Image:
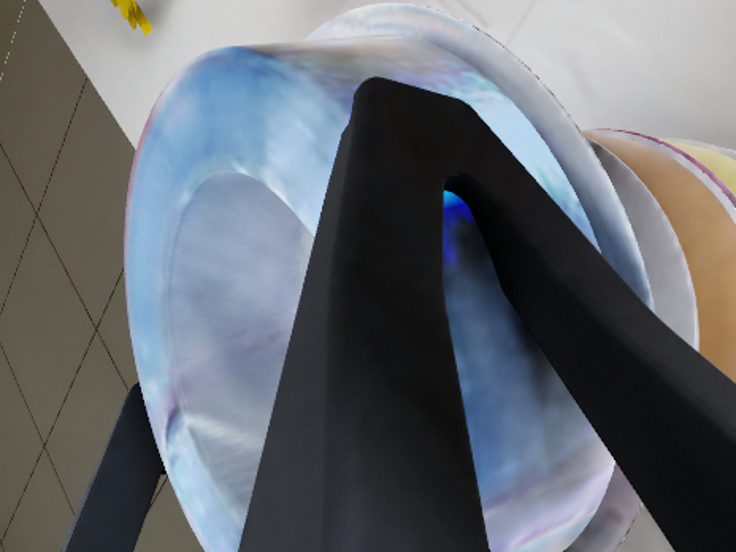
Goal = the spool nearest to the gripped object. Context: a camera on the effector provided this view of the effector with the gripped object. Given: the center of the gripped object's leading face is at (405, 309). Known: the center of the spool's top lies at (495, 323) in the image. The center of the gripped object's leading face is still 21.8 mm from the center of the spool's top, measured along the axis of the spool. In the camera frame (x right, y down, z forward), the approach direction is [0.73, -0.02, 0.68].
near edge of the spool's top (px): (695, 304)
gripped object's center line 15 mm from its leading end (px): (328, 331)
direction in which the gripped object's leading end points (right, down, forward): [0.78, -0.17, 0.60]
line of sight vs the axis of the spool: 37.2°
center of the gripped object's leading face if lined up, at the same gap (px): (408, 334)
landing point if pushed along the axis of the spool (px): (492, 301)
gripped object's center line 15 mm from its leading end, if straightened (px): (333, 316)
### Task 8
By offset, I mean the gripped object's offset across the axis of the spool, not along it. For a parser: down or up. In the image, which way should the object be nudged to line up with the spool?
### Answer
down
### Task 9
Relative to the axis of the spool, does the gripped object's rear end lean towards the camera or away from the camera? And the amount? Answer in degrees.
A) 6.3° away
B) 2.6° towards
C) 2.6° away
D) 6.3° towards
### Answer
A
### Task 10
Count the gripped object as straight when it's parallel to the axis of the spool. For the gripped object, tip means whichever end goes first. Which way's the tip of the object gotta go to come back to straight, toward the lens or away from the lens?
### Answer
Away
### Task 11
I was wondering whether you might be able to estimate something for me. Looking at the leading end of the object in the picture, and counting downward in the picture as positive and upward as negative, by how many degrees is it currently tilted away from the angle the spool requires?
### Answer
-8.1°
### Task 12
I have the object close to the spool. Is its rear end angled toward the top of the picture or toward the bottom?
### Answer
Bottom
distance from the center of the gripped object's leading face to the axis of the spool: 3.8 mm
